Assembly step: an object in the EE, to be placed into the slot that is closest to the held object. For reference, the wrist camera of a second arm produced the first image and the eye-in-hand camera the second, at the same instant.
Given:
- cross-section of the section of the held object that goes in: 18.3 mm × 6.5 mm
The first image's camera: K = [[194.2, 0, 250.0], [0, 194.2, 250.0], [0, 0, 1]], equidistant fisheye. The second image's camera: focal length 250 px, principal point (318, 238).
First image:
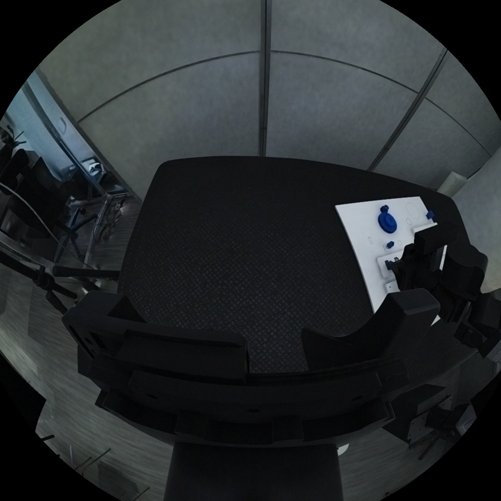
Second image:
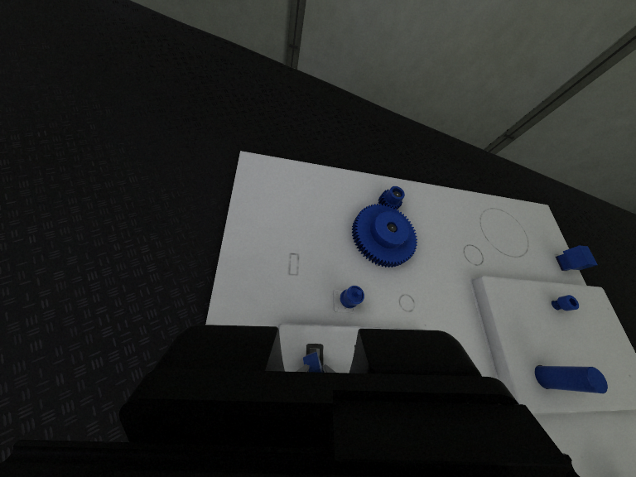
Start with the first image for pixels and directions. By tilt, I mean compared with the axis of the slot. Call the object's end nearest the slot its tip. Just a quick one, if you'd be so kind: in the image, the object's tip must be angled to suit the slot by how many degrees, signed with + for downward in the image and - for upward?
+12°
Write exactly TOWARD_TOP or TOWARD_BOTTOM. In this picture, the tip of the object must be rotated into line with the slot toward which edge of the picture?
TOWARD_BOTTOM
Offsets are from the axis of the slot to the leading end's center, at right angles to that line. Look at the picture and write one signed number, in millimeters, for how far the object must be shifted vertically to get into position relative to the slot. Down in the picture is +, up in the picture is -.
-2.2 mm
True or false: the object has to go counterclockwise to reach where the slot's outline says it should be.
False.
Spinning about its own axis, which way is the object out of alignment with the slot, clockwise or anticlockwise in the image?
It's out anticlockwise.
